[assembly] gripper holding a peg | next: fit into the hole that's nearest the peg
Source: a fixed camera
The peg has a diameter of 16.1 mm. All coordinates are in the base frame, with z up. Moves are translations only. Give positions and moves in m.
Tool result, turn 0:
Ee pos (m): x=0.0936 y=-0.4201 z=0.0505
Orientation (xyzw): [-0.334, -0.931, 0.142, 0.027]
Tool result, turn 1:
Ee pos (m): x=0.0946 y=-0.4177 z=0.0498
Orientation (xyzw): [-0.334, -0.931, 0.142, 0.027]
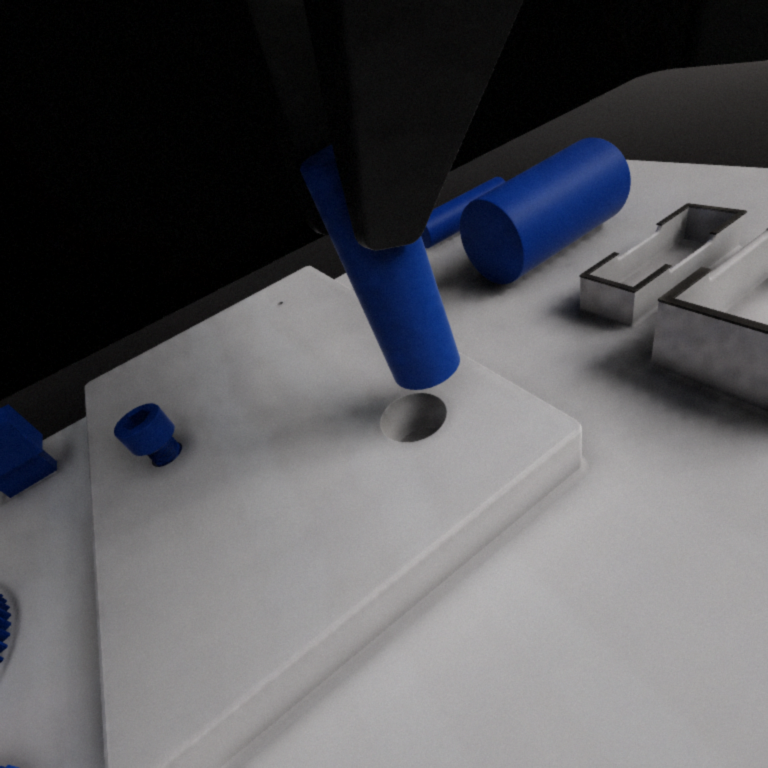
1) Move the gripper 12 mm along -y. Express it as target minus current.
x=0.0000 y=-0.0120 z=0.0000
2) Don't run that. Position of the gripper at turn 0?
x=0.0936 y=-0.4201 z=0.0505
